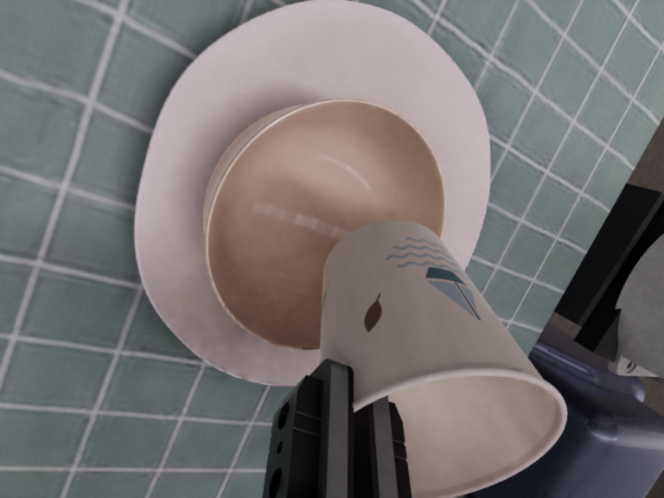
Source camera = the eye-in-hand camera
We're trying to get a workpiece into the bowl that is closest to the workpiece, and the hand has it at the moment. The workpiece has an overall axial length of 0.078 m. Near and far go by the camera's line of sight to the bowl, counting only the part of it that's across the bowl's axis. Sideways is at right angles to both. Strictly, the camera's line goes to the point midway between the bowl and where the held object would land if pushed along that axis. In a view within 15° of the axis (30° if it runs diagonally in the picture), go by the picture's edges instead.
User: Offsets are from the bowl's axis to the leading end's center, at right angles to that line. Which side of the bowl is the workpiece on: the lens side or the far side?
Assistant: the far side
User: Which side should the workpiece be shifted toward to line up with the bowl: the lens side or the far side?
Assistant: the lens side
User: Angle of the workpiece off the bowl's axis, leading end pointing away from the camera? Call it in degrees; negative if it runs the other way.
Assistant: 2
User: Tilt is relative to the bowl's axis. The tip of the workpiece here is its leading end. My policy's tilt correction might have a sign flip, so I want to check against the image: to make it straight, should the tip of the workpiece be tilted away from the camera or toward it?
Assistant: The tip should be tilted toward the camera.
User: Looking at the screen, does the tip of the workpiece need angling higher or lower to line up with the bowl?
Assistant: Lower
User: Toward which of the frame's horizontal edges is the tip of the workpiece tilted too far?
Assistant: Toward the top edge
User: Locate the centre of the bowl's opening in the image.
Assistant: (339, 236)
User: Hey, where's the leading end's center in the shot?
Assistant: (384, 267)
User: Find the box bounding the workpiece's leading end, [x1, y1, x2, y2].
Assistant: [323, 218, 444, 310]
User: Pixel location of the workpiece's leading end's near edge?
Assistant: (343, 235)
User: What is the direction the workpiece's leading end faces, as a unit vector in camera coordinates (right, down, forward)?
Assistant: [-0.11, -0.63, 0.77]
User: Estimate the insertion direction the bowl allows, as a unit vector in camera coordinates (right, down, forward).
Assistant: [-0.42, -0.36, 0.83]
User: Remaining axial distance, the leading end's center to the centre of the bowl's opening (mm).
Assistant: 23.1 mm
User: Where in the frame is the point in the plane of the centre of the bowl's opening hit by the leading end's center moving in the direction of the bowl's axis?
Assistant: (358, 247)
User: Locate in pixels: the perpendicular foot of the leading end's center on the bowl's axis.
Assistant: (364, 255)
